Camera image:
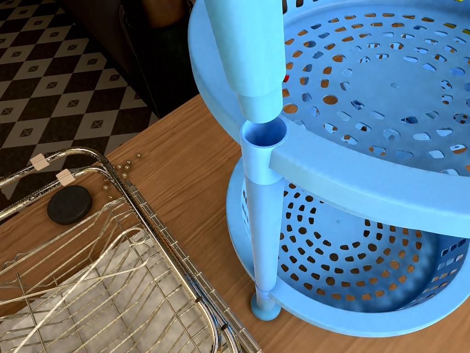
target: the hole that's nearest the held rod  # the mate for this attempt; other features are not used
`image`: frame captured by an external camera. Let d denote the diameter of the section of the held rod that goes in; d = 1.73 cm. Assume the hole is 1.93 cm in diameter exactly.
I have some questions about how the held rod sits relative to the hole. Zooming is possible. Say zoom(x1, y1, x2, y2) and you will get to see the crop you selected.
zoom(140, 0, 420, 280)
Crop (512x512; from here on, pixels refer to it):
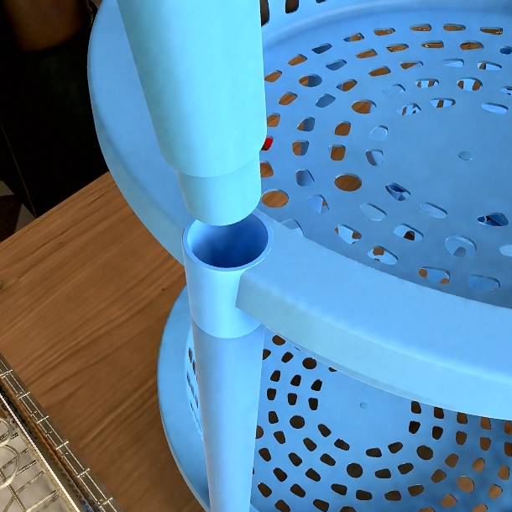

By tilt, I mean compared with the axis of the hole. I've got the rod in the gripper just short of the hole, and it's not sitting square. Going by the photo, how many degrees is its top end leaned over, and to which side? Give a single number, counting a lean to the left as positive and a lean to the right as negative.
6°

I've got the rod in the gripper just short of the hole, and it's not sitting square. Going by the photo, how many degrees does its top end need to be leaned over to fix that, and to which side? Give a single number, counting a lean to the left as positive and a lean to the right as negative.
-6°

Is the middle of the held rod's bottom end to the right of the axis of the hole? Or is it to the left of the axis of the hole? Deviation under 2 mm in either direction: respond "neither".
neither

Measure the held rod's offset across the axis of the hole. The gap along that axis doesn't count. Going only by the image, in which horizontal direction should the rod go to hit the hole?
Rightward

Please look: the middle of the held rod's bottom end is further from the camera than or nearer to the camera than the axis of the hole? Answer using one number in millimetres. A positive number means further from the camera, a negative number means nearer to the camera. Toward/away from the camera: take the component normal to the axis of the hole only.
-3

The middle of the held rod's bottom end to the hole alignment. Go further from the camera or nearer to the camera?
Further

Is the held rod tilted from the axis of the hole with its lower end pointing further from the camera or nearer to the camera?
Further

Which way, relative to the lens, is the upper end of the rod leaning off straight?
Toward the lens
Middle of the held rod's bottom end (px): (222, 195)
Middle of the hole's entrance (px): (227, 236)
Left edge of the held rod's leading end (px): (184, 199)
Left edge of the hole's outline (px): (188, 237)
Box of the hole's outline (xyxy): [188, 209, 266, 267]
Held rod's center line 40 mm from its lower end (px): (195, 38)
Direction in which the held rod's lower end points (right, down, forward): [0.18, 0.45, 0.87]
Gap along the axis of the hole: 16 mm
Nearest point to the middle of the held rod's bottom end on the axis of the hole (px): (227, 187)
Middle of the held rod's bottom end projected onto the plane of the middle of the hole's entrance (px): (223, 244)
